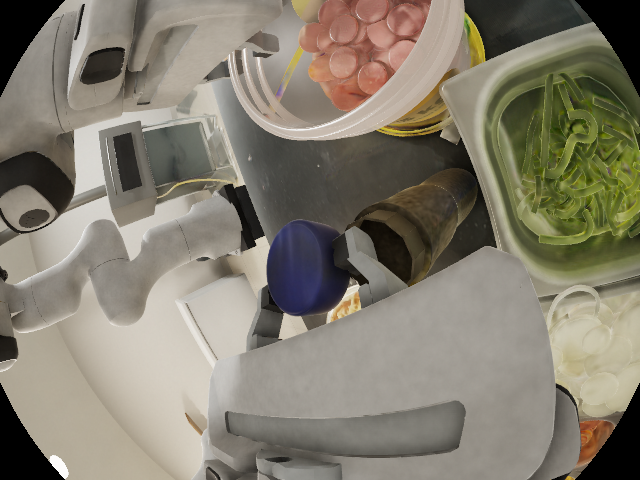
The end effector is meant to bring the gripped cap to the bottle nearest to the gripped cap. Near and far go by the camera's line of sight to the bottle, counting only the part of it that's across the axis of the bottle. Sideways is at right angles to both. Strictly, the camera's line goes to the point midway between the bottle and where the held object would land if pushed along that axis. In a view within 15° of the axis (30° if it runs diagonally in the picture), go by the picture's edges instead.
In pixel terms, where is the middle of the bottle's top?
[374, 259]
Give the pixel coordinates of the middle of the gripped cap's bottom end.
[316, 269]
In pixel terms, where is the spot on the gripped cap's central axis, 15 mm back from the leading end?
[297, 267]
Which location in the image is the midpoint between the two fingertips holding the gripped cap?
[307, 264]
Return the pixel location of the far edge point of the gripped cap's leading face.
[289, 283]
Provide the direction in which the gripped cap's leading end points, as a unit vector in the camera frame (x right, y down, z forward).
[0.71, 0.13, 0.69]
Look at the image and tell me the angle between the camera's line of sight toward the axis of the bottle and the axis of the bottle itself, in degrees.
41°
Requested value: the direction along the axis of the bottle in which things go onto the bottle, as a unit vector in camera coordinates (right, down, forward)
[0.67, -0.35, 0.66]
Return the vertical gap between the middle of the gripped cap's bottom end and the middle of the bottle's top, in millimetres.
15.6 mm
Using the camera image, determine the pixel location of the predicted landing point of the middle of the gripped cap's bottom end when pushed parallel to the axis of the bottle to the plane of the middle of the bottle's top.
[331, 259]
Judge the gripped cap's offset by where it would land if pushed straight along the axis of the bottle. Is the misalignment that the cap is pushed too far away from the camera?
Yes
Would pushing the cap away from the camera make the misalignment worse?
Yes
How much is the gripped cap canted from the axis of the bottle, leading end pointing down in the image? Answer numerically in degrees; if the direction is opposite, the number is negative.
24
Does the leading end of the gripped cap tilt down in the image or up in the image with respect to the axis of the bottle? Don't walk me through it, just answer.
down
